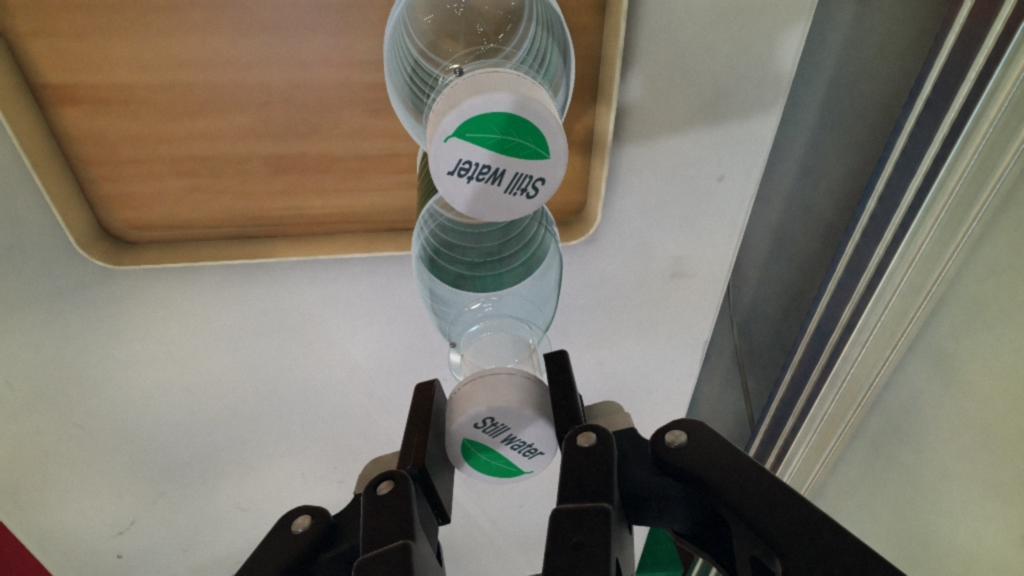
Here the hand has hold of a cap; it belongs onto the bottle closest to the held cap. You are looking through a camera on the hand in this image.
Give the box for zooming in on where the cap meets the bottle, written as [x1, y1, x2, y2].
[440, 350, 590, 500]
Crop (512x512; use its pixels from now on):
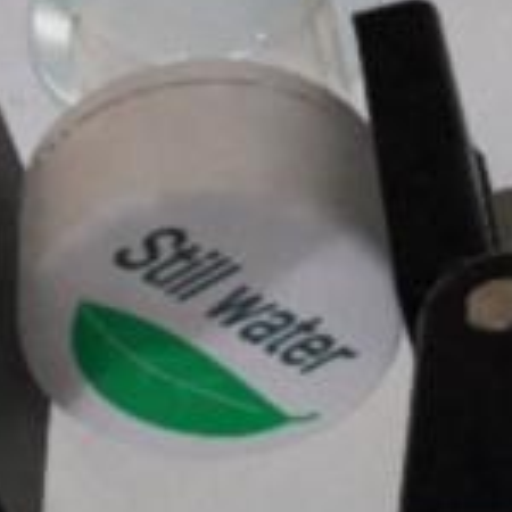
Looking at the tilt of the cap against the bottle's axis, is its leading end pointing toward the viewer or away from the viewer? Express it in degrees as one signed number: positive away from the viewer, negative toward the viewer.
7
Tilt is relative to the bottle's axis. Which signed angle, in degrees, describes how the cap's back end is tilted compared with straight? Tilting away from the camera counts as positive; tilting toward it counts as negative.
-7°
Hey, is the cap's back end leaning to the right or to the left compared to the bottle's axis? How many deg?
Left, 3 degrees
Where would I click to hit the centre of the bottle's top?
[221, 148]
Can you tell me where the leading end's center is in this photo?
[208, 202]
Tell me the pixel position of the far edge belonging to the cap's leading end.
[224, 335]
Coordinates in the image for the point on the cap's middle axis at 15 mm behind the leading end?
[213, 330]
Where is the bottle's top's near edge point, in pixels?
[209, 49]
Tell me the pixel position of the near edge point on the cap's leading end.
[190, 56]
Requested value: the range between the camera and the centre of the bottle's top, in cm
17.8 cm
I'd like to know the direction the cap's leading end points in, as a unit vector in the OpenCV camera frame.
[-0.04, -0.51, 0.86]
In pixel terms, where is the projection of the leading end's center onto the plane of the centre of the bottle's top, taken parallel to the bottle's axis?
[201, 147]
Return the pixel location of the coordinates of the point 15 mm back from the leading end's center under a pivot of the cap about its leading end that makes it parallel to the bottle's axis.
[225, 344]
